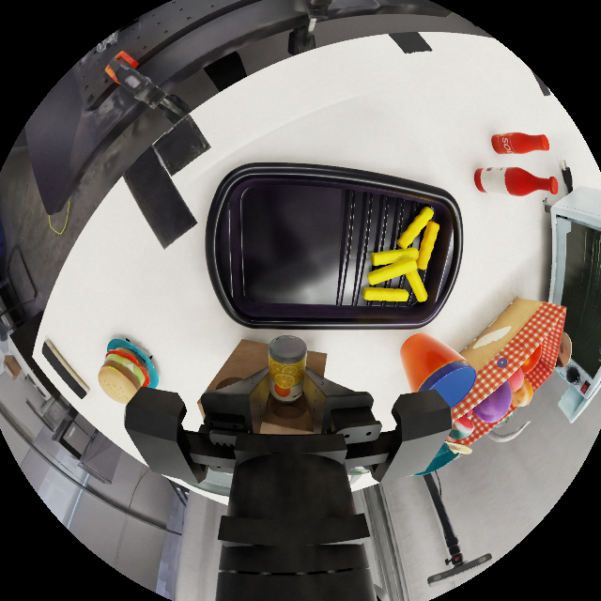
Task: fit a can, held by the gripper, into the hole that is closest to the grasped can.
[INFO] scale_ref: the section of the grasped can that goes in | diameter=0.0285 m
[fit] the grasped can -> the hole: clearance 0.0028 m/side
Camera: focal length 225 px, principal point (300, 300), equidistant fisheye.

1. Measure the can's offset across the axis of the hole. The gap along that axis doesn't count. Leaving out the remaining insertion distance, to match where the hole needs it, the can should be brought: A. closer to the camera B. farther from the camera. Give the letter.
A

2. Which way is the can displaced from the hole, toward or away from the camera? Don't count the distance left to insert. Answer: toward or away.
away

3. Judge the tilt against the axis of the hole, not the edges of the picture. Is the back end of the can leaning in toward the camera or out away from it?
toward

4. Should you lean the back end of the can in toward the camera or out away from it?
away

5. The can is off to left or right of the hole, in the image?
Left

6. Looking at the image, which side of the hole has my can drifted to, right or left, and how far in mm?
Left, 2 mm

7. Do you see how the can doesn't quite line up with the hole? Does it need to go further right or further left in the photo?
It needs to go further right.
